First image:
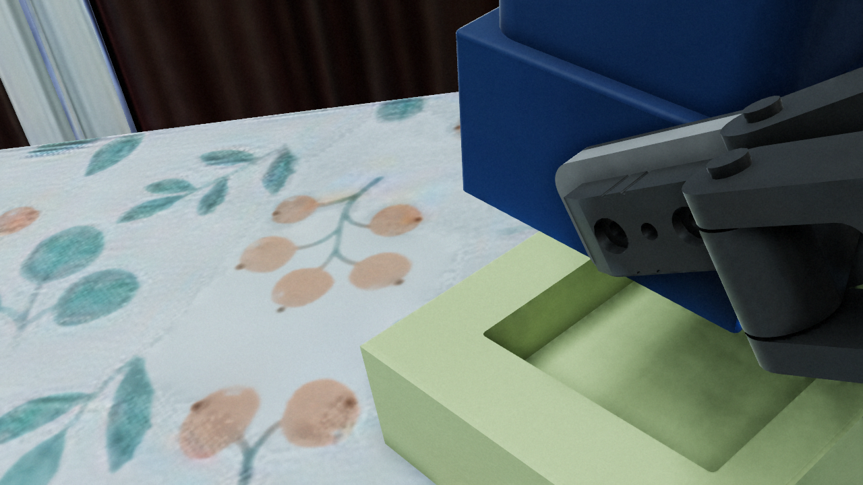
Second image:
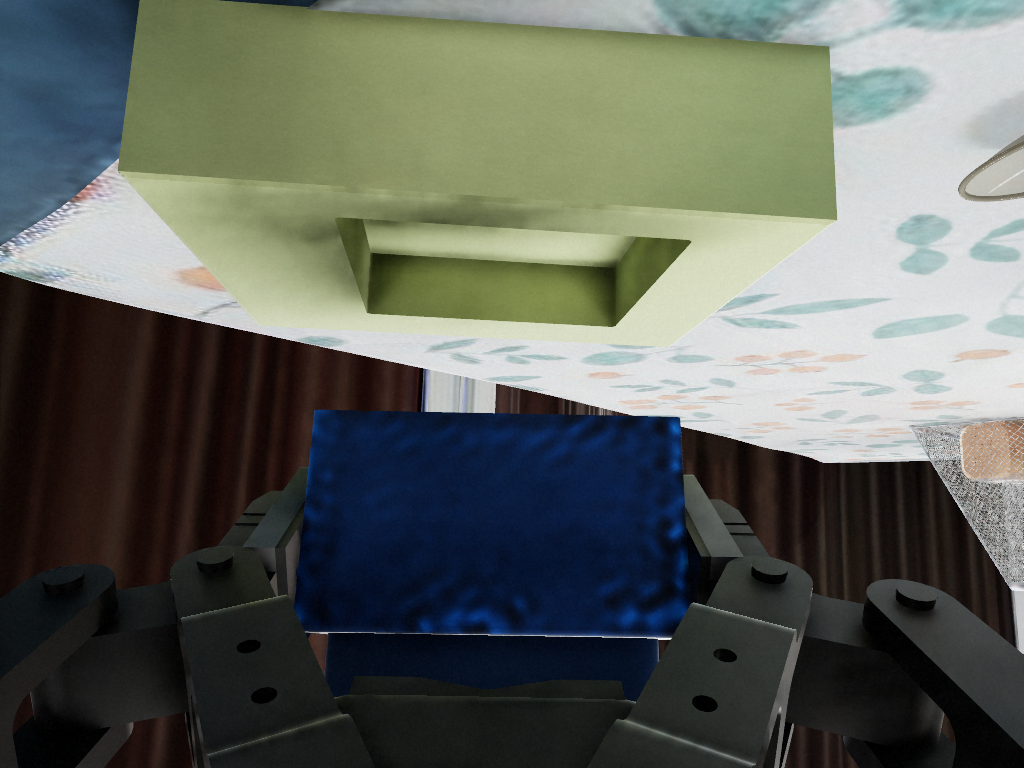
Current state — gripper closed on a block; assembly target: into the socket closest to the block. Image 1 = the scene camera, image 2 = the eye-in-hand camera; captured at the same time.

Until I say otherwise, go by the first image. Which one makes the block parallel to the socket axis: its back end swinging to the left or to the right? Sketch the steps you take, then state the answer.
Leading end at (679, 177)
30 mm back along its center line: (697, 45)
If it were straight, that would be at (677, 39)
The difference has a component of 20.1 px to the right
At about 5.62 px/mm, that's 20.1 / 5.62 = 3.6 mm
Its back end leans asin(3.6 / 30) = 7° that way, so its leading end points to the left
Answer: left

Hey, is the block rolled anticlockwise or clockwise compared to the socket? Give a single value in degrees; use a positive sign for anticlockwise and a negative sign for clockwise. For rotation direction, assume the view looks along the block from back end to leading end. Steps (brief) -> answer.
Across its leading end, its midline runs from (557, 123) to (826, 242)
Matched to the socket, that would run from (565, 118) to (819, 249)
So it's rolled about 5° anticlockwise
Answer: 5

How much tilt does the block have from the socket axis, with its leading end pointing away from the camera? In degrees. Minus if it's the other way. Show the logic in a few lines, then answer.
If it were straight, the block would be seen about 59° from end-on
It's seen about 54° from end-on
Its back end leans 59 - 54 = 5° nearer to the camera, so its leading end points further from the camera
Answer: 5

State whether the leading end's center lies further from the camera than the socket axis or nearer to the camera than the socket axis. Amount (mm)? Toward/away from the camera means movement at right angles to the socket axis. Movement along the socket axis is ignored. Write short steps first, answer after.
The first image: leading end at (679, 177), socket at (680, 320)
The second image: leading end at (498, 456), socket at (502, 283)
Let g be the gap along the axis, d the offset away from the first image's camera, and s the offset to the right in the first image
s ≈ 0.2 mm
In the first image it looks 29.1 mm out along the axis: 0.78 g + 0.63 d = 29.1
In the second image it looks 0.4 mm across the axis (right is positive): -0.83 d - 0.56 s = 0.4
Solving: g = 37.8 mm, d = -0.6 mm
Answer: nearer, 0.6 mm

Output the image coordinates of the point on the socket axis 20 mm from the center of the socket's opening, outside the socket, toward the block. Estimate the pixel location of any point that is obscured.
(679, 248)

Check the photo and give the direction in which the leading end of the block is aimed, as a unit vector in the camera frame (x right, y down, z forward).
[0.06, 0.76, 0.64]

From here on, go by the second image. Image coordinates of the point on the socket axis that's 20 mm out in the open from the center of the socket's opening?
(499, 372)

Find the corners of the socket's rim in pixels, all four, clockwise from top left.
(333, 216), (693, 240), (614, 327), (367, 313)

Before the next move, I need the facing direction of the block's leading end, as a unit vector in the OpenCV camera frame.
[0.02, -0.95, 0.32]

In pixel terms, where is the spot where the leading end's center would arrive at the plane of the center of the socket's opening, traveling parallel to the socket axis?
(504, 282)

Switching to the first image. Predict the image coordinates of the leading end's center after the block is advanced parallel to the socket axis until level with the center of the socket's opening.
(681, 322)
